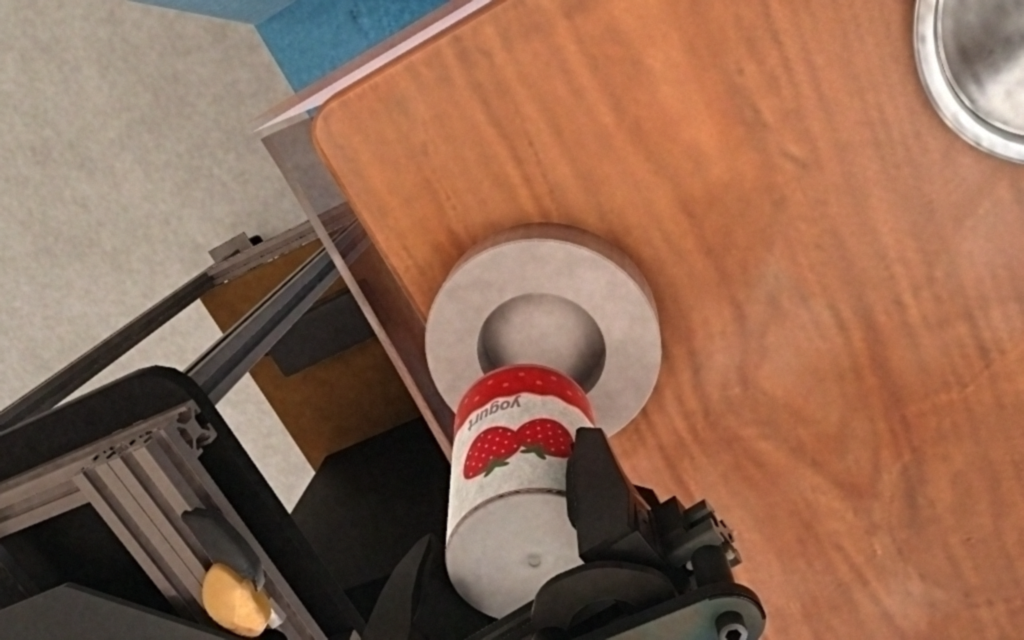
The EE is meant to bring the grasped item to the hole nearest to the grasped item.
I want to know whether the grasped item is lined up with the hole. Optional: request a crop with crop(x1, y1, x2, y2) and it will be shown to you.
crop(290, 150, 780, 640)
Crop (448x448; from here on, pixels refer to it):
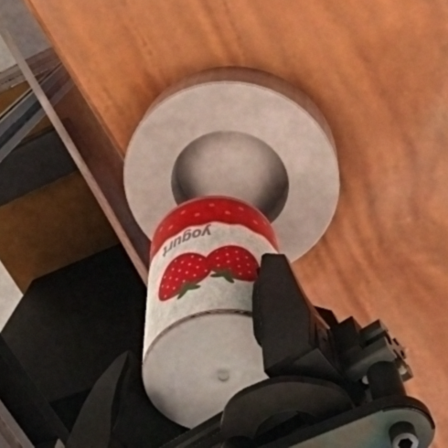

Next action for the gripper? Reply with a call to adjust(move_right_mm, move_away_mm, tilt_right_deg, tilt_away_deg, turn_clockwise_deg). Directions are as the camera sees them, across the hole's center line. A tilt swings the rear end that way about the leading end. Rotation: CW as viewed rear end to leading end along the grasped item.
adjust(0.8, -9.5, -10, -3, 0)

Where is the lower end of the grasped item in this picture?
(213, 248)

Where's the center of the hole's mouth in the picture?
(229, 185)

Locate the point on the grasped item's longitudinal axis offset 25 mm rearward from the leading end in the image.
(217, 294)

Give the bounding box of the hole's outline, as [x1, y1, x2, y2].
[171, 130, 288, 236]

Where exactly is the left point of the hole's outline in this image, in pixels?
(171, 173)

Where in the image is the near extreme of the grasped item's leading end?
(225, 195)

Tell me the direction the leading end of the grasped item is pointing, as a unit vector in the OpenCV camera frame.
[-0.03, -0.47, 0.88]

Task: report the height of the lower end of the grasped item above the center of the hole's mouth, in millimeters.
31.2

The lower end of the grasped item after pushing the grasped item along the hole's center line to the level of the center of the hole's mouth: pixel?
(222, 206)

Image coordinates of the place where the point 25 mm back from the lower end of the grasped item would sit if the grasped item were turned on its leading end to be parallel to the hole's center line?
(204, 289)

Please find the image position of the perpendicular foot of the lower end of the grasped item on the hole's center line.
(221, 225)
